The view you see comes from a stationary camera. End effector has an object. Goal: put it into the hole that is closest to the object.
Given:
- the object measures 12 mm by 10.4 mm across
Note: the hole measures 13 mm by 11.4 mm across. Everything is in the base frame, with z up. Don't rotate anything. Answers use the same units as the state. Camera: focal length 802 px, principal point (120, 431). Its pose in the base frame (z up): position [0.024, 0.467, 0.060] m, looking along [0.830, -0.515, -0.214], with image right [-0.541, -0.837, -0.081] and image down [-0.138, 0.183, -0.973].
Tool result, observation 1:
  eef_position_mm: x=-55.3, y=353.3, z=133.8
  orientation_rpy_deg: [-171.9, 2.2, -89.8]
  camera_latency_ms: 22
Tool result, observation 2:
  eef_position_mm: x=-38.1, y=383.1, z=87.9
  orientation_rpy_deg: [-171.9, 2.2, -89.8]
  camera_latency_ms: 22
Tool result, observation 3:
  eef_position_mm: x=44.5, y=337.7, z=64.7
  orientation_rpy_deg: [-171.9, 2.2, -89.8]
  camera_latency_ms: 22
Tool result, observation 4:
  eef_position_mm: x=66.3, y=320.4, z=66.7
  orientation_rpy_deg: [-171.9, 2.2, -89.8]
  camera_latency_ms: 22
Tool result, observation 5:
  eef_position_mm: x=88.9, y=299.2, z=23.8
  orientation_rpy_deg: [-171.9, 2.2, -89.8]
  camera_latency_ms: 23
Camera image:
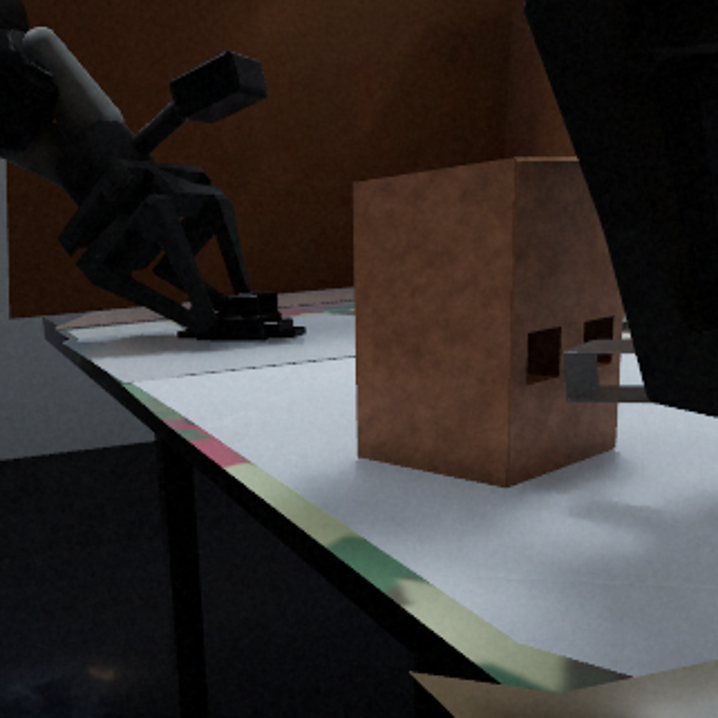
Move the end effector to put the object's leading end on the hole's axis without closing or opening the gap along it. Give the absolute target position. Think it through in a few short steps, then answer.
Now at x=88.9, y=299.2, z=23.8
Move by x=0.0, y=-5.0, z=1.8
x: 88.9 + 0.0 = 88.9
y: 299.2 - 5.0 = 294.2
z: 23.8 + 1.8 = 25.6
=> x=88.9, y=294.2, z=25.6

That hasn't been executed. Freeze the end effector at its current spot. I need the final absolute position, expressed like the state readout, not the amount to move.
x=88.9, y=299.2, z=23.8

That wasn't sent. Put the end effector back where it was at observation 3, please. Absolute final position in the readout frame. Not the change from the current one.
x=44.5, y=337.7, z=64.7
